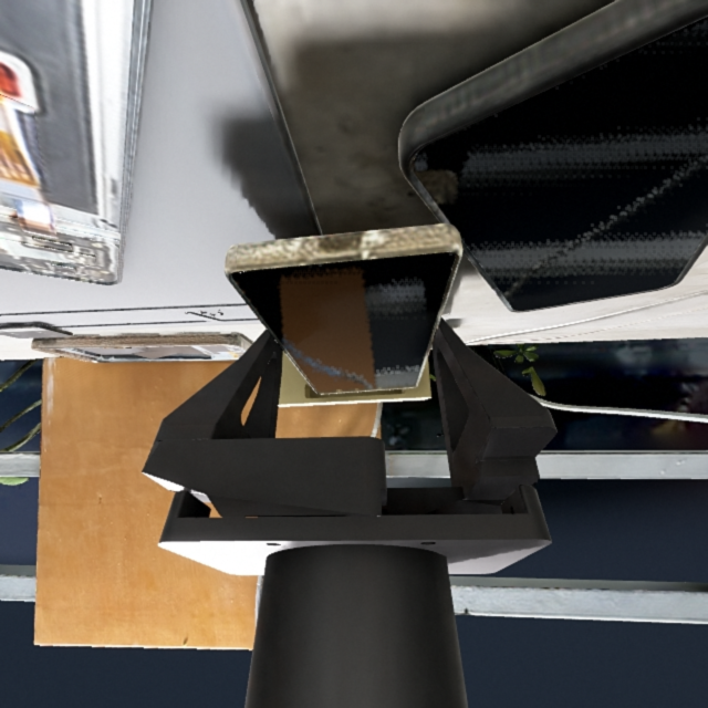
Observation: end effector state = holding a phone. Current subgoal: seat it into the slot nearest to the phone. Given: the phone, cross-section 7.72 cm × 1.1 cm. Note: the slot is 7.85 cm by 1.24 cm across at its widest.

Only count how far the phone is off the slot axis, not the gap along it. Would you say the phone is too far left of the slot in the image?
No
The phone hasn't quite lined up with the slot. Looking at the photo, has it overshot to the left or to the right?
It has overshot to the right.
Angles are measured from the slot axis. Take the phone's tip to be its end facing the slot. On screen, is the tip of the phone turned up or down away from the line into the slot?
down
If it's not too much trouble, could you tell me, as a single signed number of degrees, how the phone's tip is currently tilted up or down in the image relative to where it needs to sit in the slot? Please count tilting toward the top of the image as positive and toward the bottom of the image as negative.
-10°
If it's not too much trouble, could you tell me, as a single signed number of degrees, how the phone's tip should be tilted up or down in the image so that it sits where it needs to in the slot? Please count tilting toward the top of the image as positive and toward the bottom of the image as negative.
+10°
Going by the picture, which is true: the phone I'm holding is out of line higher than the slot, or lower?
higher
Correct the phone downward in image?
Yes
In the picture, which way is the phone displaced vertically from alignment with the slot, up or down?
Up
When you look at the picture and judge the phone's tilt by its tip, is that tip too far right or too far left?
The tip is too far right.
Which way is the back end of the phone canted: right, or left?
It's canted left.
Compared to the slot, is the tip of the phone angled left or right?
Right.
